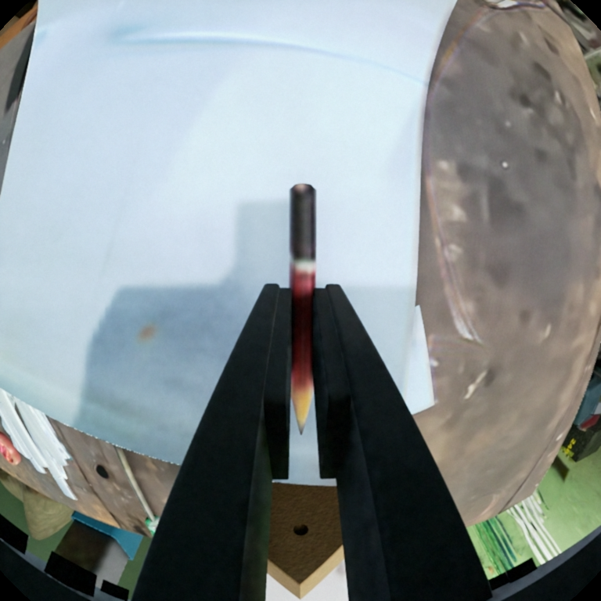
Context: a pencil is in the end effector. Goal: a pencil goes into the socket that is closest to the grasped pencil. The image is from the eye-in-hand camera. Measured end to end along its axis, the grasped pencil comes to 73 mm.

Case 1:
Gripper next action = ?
Swing the pencil's tail end 6° nearer to the camera, pivoting on its leading end. Move the pencil 0.16 cm further from the camera. Then push it straight in.
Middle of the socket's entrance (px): (300, 529)
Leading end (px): (301, 434)
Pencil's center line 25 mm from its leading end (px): (301, 360)
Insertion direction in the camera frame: [0.00, 0.97, 0.23]
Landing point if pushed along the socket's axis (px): (301, 532)
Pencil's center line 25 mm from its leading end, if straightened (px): (301, 364)
